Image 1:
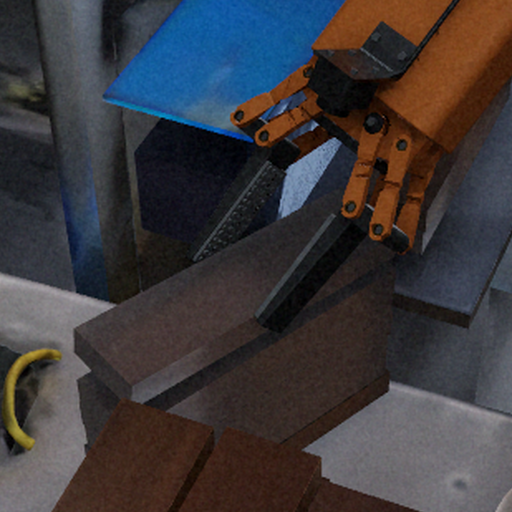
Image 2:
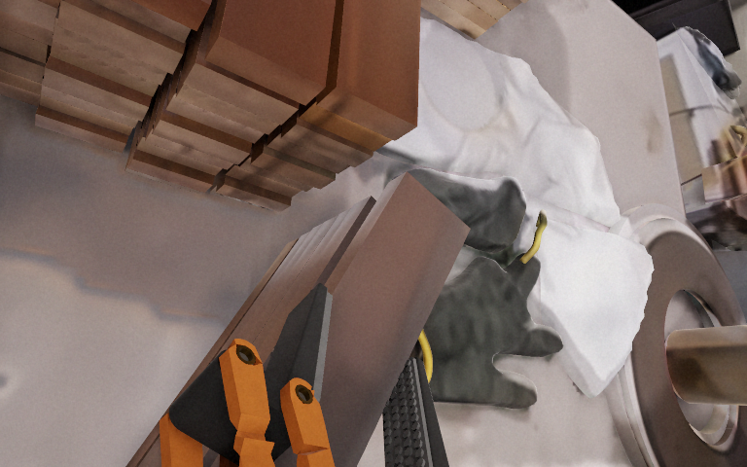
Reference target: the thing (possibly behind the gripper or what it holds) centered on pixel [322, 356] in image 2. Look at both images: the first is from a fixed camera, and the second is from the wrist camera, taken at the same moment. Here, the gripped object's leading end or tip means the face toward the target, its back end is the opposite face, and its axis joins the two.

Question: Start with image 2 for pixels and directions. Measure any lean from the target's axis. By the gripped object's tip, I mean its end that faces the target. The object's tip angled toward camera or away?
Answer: away
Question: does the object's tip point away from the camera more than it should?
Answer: yes
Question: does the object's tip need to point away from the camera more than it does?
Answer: no
